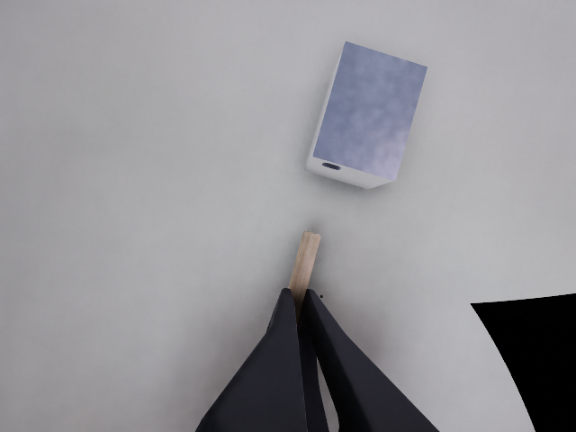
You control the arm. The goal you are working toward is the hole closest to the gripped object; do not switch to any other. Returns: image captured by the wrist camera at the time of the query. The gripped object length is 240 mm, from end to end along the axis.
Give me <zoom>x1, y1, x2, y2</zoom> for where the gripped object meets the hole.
<zoom>230, 140, 400, 310</zoom>
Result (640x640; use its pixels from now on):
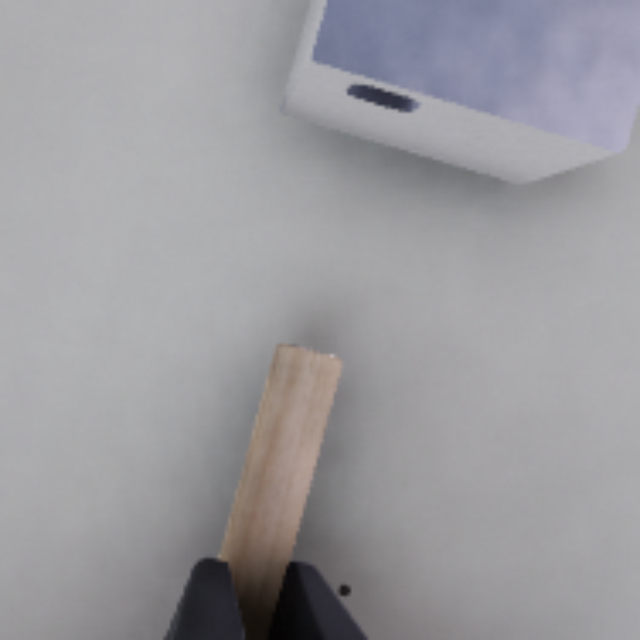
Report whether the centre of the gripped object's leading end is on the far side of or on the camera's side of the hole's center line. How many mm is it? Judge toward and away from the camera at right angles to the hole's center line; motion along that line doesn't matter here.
2.5 mm to the far side
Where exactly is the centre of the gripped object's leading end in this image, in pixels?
(310,349)
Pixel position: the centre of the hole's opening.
(382,98)
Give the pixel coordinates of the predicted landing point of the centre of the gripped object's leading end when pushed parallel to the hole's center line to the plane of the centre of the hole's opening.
(380,102)
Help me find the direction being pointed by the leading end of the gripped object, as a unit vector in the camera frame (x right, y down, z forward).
[0.26, -0.96, 0.03]
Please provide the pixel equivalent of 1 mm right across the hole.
8.9
